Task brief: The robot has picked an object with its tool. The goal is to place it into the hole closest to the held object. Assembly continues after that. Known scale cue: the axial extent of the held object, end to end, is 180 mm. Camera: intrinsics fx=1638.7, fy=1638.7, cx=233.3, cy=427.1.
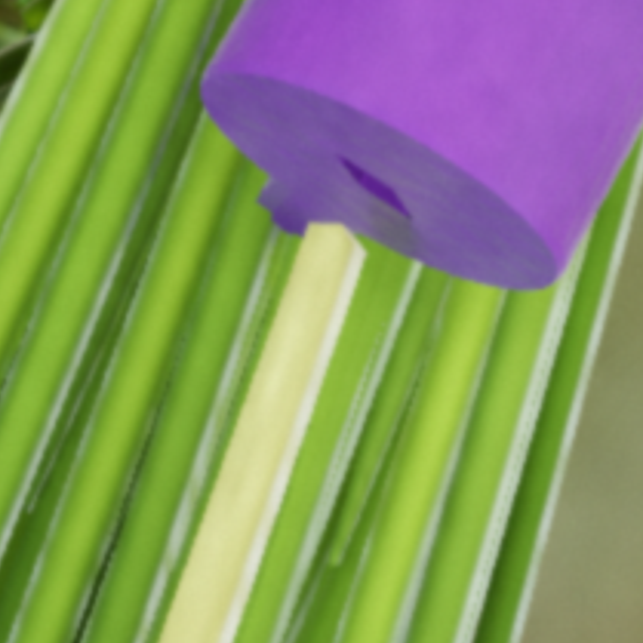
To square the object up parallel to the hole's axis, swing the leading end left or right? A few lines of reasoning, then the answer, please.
Leading end at (343, 224)
20 mm back along its center line: (212, 563)
If it were straight, that would be at (166, 541)
The difference has a component of 50.8 px right
At about 18.58 px/mm, that's 50.8 / 18.58 = 2.7 mm
Its back end leans asin(2.7 / 20) = 8° that way, so its leading end points left
Final answer: right

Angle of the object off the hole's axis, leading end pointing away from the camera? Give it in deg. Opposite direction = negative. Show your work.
If it were straight, the object would be seen about 76° from end-on
It's seen about 75° from end-on
Its back end leans 76 - 75 = 1° toward the camera, so its leading end points away from the camera
Final answer: 1

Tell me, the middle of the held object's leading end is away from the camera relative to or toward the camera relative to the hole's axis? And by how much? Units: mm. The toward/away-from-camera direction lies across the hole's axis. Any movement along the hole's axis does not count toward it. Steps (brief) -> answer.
Leading end at (343, 224), hole at (375, 187)
Gap along the axis ≈ 5.1 mm
Pushed straight in, it lands at (387, 145)
Its miss has a component of 41.8 px toward the camera
Scale that way ≈ 4.83 px/mm
Offset = 41.8 / 4.83 = 8.7 mm
Final answer: toward, 8.7 mm
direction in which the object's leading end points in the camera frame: [0.36, -0.92, 0.13]
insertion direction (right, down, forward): [0.48, -0.87, 0.10]
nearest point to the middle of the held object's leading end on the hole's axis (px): (335, 259)
